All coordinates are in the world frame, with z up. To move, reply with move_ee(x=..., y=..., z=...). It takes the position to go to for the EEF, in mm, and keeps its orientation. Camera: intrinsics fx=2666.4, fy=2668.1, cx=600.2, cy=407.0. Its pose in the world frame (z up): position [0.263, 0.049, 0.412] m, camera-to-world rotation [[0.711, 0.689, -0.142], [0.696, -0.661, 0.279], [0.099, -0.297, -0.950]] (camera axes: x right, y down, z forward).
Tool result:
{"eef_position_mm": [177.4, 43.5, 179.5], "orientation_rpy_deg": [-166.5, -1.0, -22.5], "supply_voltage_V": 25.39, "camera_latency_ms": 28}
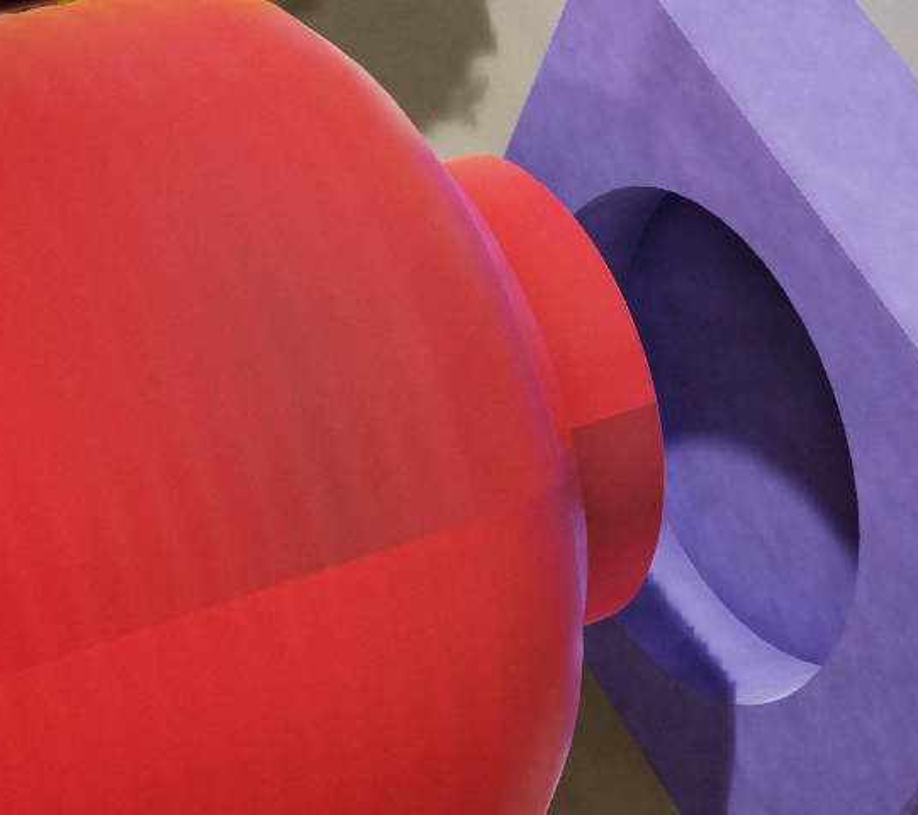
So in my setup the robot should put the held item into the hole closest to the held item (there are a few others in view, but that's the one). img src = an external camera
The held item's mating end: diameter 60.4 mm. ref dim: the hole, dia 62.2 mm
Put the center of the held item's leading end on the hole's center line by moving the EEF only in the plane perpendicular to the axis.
move_ee(x=190.6, y=40.2, z=183.6)

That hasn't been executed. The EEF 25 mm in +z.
move_ee(x=177.4, y=43.5, z=204.5)
